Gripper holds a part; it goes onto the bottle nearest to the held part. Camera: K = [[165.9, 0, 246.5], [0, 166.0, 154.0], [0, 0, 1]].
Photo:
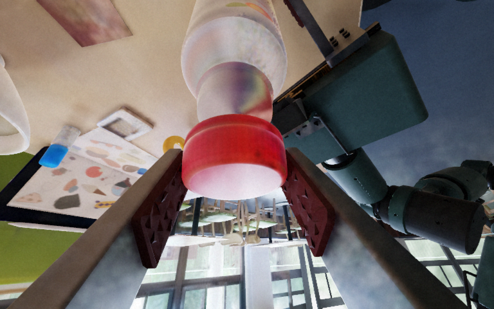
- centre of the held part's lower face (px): (235, 148)
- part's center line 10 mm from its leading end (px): (235, 168)
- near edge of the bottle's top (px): (235, 84)
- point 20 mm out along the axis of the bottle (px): (235, 153)
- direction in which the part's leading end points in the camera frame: [-0.06, -0.84, 0.53]
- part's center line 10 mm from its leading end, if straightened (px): (235, 168)
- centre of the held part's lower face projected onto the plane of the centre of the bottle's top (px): (235, 120)

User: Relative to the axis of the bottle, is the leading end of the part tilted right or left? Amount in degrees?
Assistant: 1° left

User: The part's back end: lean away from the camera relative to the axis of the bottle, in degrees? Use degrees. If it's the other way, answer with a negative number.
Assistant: 0

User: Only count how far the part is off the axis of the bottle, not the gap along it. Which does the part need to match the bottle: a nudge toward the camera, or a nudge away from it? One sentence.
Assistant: It needs a nudge toward the camera.
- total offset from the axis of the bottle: 1.5 mm
